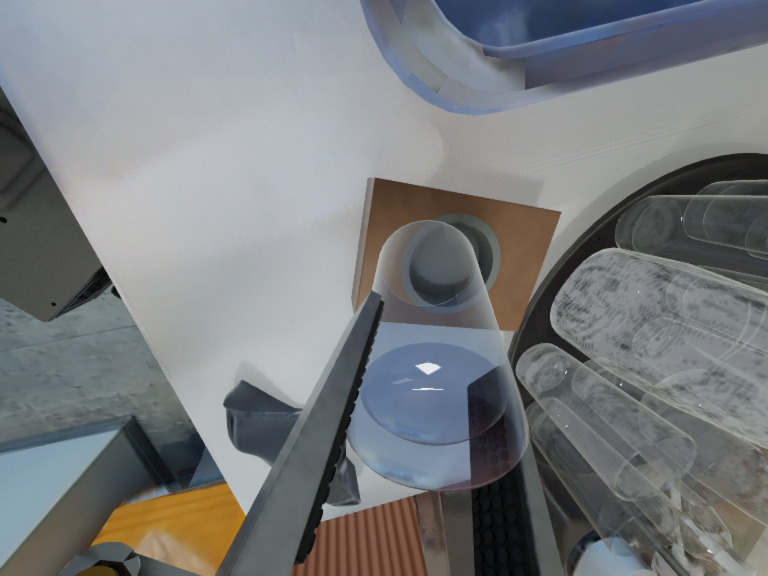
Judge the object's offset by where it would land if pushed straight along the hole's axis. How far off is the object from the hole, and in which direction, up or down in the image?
5.8 mm up
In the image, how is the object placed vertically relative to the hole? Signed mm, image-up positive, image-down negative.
+5.8 mm
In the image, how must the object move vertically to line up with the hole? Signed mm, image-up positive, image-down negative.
-5.8 mm
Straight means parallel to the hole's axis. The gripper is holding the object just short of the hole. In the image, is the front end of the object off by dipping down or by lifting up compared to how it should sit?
up
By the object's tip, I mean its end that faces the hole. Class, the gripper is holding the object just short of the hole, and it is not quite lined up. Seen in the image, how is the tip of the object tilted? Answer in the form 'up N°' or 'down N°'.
up 8°
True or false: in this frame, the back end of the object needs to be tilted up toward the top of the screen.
True
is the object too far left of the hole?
yes
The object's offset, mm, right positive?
-24.6 mm
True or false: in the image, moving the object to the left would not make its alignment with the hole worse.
False
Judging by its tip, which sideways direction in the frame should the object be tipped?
Left
